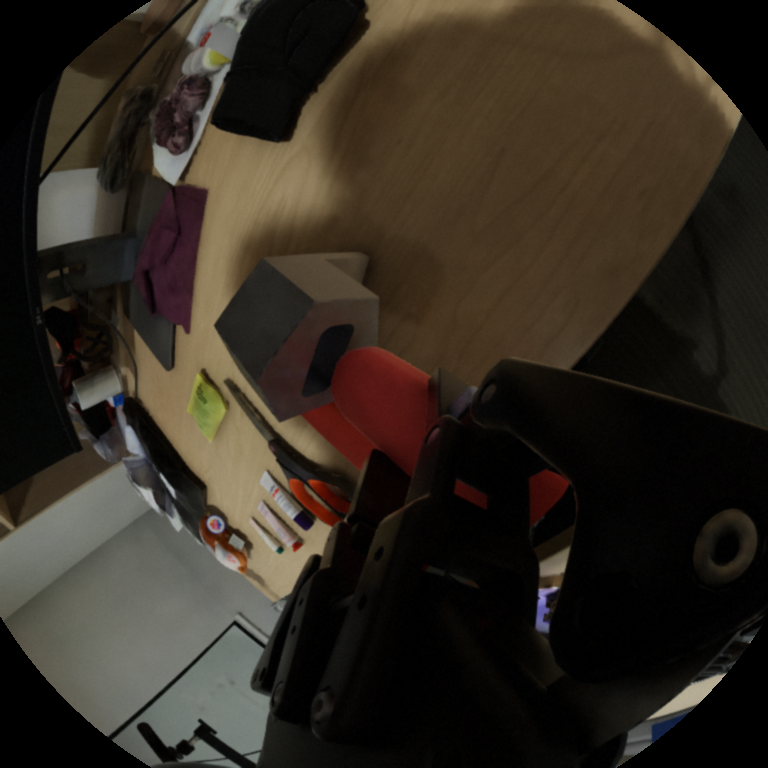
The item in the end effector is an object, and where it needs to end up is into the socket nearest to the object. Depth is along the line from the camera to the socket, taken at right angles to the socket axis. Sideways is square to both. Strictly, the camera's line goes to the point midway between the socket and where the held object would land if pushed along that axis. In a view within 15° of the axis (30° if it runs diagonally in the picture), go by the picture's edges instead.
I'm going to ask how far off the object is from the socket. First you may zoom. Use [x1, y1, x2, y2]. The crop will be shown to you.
[180, 230, 590, 640]
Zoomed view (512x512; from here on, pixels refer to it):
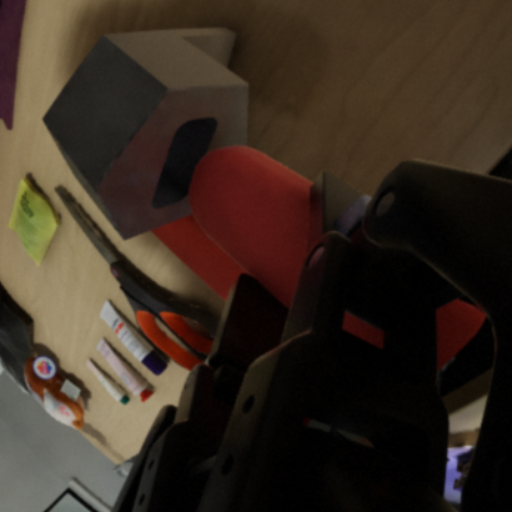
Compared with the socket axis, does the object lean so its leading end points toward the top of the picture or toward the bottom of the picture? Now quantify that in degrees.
5 degrees down
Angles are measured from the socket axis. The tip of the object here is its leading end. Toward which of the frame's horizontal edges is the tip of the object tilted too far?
Toward the bottom edge
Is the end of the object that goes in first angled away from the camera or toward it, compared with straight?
away
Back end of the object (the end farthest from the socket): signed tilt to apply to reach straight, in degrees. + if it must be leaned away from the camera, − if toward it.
3°
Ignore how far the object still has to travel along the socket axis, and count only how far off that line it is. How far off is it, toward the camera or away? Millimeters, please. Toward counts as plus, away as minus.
-10.0 mm
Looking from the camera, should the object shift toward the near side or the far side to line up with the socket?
Near side
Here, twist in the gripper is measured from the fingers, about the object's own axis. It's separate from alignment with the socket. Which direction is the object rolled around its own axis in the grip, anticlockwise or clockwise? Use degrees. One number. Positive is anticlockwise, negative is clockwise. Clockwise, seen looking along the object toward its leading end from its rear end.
7
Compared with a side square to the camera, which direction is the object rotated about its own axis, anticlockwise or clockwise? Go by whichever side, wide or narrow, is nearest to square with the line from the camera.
Anticlockwise
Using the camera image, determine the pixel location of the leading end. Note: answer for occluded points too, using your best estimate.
[203, 172]
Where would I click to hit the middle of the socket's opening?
[183, 165]
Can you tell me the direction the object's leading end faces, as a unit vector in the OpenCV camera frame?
[-0.74, -0.54, 0.39]
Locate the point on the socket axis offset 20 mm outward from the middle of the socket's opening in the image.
[220, 200]
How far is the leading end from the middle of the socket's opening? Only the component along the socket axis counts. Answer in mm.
2.7 mm
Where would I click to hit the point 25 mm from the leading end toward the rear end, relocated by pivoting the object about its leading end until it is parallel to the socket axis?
[249, 216]
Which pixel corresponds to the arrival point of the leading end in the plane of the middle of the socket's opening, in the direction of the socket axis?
[199, 168]
